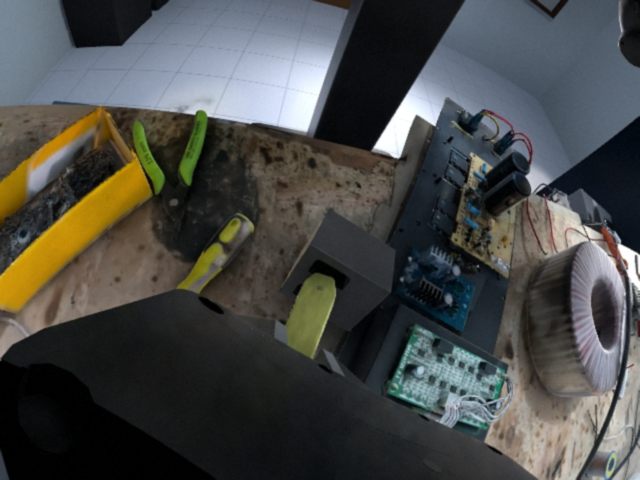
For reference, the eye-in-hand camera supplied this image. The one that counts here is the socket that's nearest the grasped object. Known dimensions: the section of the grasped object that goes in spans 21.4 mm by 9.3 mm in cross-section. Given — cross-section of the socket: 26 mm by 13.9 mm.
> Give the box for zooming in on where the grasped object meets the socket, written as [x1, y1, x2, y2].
[280, 240, 400, 360]
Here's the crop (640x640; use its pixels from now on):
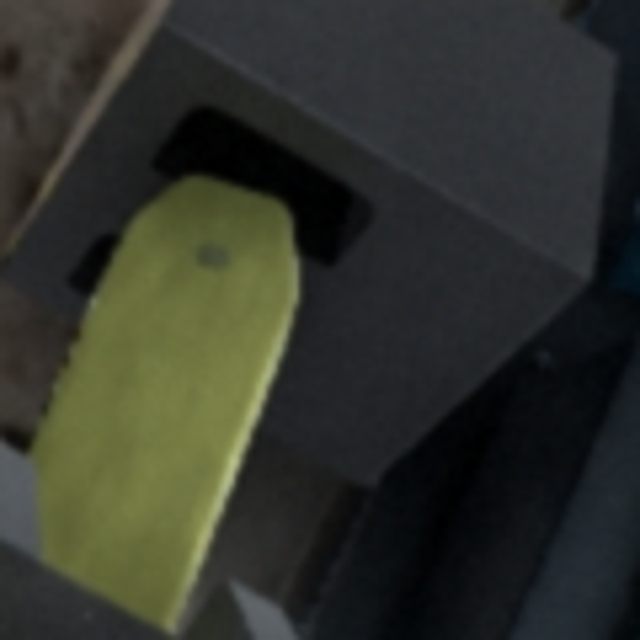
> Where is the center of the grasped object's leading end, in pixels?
(234, 206)
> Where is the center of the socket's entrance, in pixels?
(265, 186)
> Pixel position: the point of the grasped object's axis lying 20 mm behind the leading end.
(185, 325)
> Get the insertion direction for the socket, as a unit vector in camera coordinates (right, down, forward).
[0.26, -0.53, 0.80]
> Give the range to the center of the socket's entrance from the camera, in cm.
19.1 cm
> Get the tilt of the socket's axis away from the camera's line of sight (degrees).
42
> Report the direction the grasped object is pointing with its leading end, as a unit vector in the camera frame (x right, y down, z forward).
[0.29, -0.57, 0.77]
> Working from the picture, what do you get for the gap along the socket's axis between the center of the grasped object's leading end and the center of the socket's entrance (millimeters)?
2.9
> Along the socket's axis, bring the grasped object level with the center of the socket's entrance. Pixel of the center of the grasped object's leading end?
(241, 190)
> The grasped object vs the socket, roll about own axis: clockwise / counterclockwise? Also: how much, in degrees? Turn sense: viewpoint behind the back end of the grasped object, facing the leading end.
19 deg counterclockwise
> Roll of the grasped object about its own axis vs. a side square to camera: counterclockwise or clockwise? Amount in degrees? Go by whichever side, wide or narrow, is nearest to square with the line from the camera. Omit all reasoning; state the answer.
8 deg counterclockwise
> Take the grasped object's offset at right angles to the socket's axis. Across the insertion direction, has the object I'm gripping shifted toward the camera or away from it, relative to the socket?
It has shifted away from the camera.
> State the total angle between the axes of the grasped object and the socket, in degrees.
3
